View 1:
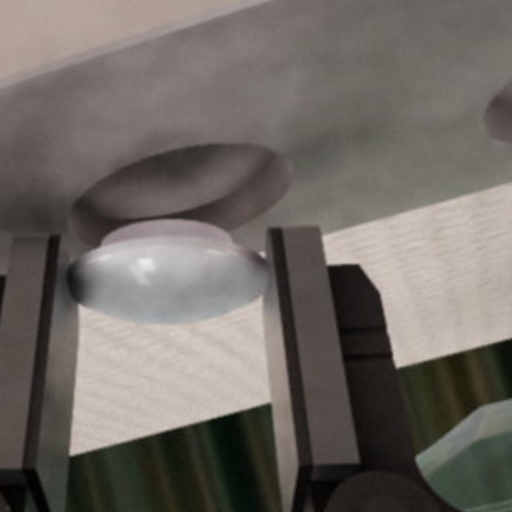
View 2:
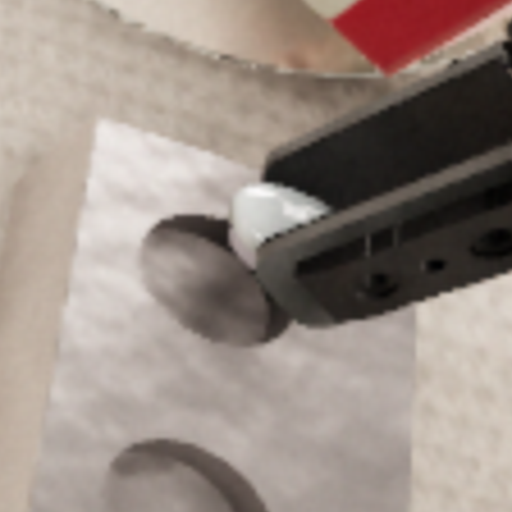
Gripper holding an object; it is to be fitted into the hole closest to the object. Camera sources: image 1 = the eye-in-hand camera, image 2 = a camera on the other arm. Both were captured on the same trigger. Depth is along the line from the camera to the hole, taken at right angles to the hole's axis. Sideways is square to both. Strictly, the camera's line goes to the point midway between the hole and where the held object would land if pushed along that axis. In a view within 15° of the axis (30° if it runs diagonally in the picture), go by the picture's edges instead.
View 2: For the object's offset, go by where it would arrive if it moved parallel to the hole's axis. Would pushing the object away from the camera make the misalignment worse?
Yes
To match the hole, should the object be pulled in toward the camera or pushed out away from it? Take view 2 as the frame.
Pulled in
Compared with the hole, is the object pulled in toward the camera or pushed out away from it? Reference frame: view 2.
Pushed out
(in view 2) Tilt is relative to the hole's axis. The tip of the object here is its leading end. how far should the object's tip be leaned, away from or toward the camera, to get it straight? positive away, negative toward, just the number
+10°
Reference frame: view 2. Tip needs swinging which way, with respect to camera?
Away from the camera.
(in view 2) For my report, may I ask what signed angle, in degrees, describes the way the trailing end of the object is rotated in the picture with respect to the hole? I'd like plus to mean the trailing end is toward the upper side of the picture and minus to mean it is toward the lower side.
+4°
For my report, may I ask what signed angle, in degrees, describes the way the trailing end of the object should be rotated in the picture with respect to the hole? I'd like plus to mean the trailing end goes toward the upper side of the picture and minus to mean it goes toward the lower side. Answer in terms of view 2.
-4°
